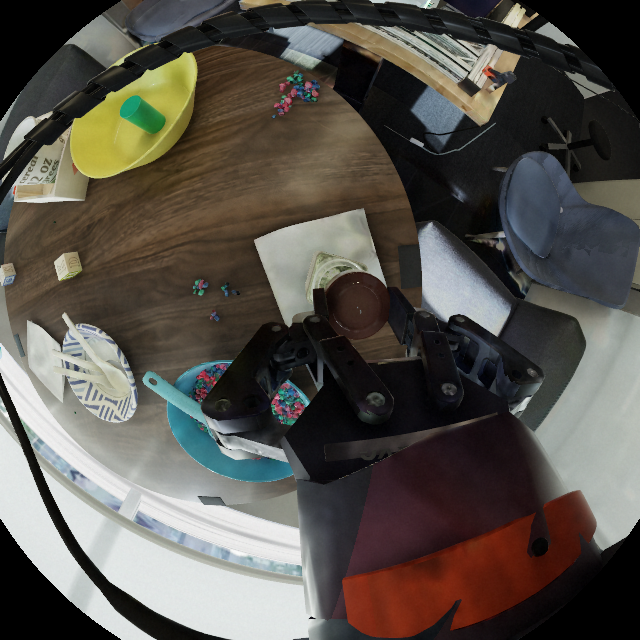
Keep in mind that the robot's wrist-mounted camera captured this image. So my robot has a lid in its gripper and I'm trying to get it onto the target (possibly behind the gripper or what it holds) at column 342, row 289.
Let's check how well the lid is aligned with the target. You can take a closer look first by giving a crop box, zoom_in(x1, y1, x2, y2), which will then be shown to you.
zoom_in(280, 250, 410, 380)
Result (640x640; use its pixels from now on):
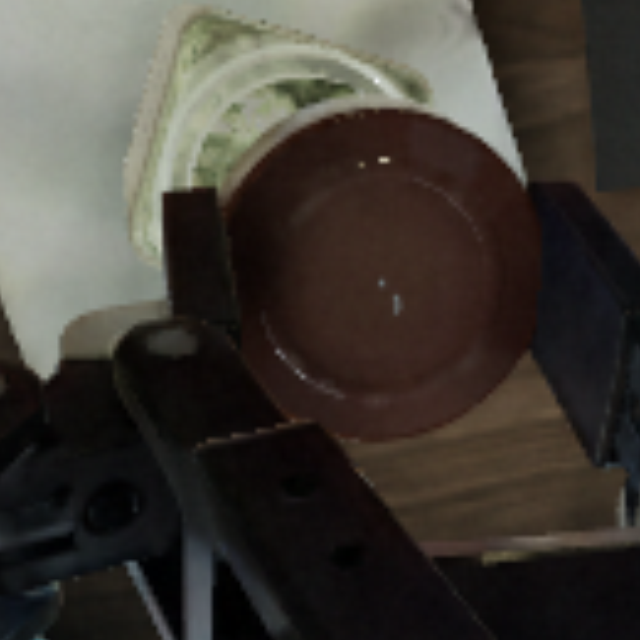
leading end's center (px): (366, 258)
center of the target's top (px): (305, 192)
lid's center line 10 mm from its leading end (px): (378, 277)
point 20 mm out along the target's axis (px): (328, 219)
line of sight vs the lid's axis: 17°

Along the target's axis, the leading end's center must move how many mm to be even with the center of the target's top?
Can't tell exactly when looking along the axis: roughly 0 to 16 mm. A look from the side would settle it.
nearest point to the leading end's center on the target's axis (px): (311, 199)
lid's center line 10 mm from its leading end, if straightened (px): (380, 275)
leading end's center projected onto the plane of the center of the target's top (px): (359, 250)

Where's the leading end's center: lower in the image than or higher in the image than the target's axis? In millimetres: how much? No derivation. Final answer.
lower, 8.2 mm

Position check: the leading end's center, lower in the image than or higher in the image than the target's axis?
lower

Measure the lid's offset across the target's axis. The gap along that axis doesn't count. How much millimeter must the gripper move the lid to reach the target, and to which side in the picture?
7.8 mm to the left

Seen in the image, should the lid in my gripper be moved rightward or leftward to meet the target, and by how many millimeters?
Leftward, 7.8 mm

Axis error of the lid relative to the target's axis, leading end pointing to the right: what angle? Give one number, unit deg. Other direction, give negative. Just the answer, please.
+1
